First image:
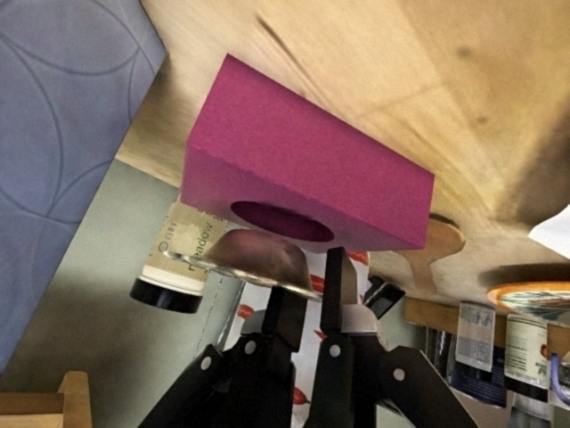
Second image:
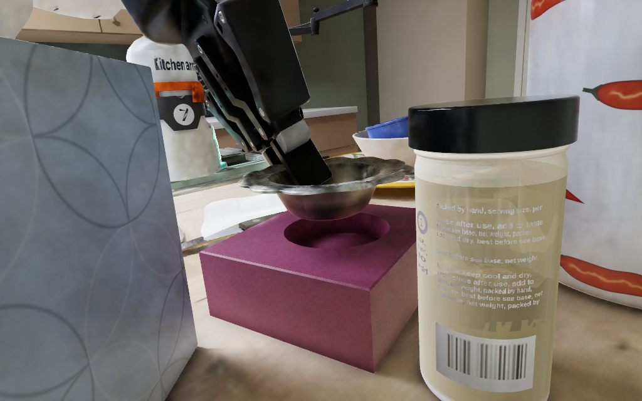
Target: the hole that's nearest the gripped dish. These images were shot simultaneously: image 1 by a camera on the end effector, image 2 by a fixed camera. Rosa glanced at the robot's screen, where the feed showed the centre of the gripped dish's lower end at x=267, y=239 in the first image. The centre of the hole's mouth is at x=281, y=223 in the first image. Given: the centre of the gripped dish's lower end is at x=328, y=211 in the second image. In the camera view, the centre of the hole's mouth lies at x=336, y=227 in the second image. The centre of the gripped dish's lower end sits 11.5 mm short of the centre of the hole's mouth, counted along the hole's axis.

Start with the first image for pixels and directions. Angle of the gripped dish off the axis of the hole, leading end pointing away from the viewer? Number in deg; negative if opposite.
1
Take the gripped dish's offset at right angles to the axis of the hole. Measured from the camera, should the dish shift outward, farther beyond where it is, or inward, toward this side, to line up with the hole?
Outward
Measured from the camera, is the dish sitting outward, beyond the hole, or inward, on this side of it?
Inward
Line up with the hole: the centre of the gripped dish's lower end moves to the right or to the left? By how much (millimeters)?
right, 4.8 mm
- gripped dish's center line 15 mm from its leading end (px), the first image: x=259, y=266
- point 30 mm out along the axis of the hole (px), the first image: x=265, y=275
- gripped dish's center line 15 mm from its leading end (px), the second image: x=326, y=185
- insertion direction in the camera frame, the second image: [0.08, 0.96, 0.27]
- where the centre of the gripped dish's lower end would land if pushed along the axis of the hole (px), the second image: x=329, y=230
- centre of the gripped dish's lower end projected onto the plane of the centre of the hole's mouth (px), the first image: x=273, y=220
